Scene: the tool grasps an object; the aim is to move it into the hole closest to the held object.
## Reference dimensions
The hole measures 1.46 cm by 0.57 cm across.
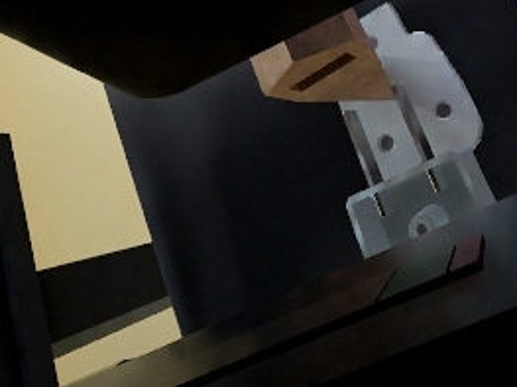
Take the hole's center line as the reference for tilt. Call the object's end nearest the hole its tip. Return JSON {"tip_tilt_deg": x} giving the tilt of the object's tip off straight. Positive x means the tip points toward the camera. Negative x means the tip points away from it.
{"tip_tilt_deg": 4}
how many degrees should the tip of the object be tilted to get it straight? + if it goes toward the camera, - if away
-4°
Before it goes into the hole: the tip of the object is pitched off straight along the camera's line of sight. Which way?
Toward the lens
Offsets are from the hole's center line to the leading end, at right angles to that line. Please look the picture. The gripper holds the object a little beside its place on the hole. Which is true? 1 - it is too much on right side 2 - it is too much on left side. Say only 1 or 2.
1
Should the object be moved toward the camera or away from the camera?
toward the camera
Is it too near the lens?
No
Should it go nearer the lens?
Yes
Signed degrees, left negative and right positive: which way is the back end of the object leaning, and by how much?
-4°
